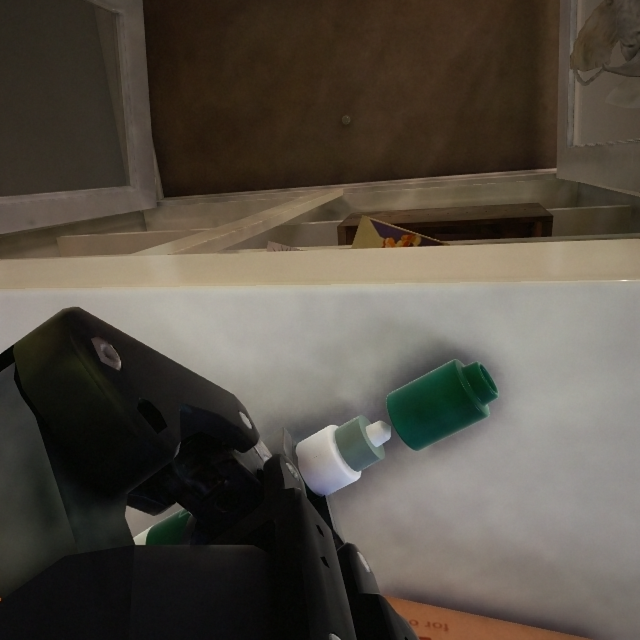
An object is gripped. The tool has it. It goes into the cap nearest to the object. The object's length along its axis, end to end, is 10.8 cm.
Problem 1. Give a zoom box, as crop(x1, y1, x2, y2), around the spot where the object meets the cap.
crop(300, 330, 490, 520)
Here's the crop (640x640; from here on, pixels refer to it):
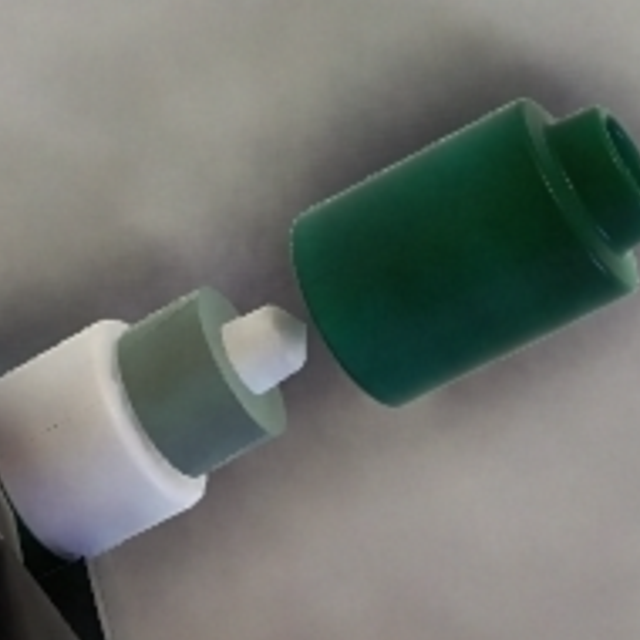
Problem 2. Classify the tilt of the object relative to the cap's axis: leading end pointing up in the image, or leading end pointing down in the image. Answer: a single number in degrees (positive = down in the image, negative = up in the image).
-1
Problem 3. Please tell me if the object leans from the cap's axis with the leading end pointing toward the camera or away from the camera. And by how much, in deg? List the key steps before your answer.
Leading end at (306, 324)
30 mm back along its center line: (31, 472)
If it were straight, that would be at (45, 457)
The difference has a component of 21.7 px toward the camera
At about 5.74 px/mm, that's 21.7 / 5.74 = 3.8 mm
Its back end leans asin(3.8 / 30) = 7° that way, so its leading end points away from the camera
Answer: 7° away
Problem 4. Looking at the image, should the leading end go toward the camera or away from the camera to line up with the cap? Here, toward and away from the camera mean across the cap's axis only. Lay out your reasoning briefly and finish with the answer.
Leading end at (306, 324), cap at (348, 309)
Gap along the axis ≈ 3.3 mm
Pushed straight in, it lands at (337, 308)
Its miss has a component of 8.9 px toward the camera
Scale that way ≈ 3.96 px/mm
Offset = 8.9 / 3.96 = 2.2 mm
Answer: Away
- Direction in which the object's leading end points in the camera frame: [0.81, -0.52, -0.26]
